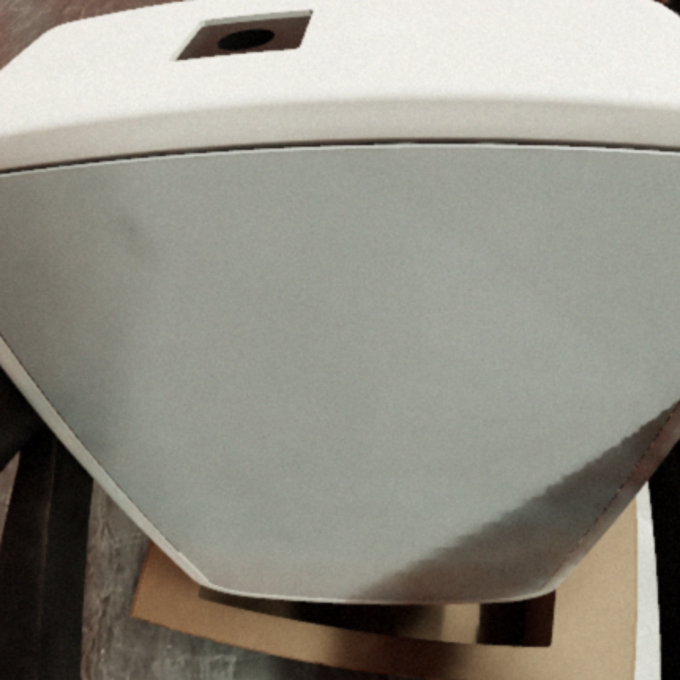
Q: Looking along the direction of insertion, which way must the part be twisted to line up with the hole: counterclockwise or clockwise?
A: clockwise
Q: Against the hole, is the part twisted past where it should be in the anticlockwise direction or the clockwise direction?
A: anticlockwise
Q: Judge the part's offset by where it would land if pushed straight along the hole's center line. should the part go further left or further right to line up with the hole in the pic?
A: further right
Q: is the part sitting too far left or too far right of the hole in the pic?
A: too far left
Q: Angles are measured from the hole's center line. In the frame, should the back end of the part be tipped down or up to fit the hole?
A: down
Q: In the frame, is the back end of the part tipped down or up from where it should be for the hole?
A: up
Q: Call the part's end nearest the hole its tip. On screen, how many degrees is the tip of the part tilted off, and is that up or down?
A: 6°, down
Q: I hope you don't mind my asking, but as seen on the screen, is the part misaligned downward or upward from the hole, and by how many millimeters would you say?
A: Upward, 3 mm
